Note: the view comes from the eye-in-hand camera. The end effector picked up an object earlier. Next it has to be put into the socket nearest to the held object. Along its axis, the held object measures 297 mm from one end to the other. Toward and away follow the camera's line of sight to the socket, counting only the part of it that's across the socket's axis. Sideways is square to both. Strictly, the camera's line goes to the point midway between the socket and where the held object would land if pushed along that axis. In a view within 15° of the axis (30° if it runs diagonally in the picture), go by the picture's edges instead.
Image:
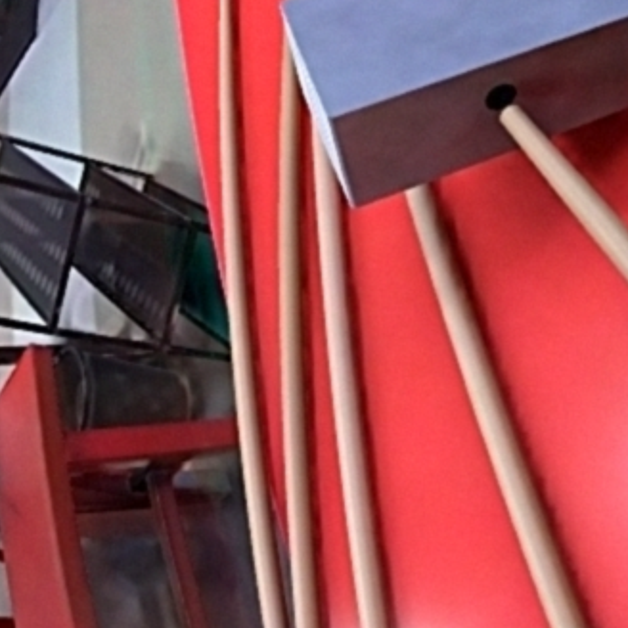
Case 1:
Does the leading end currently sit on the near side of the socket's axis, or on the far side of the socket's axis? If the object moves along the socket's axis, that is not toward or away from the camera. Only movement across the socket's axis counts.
Near side
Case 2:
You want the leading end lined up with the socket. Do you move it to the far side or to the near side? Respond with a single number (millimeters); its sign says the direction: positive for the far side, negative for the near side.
2.0
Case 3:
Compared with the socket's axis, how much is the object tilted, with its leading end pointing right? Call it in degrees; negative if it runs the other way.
-6
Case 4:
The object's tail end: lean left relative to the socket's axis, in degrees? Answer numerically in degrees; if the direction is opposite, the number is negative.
-6
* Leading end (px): (508, 112)
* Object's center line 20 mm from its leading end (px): (569, 184)
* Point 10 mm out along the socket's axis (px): (523, 132)
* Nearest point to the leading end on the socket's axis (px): (513, 117)
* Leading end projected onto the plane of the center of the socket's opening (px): (495, 92)
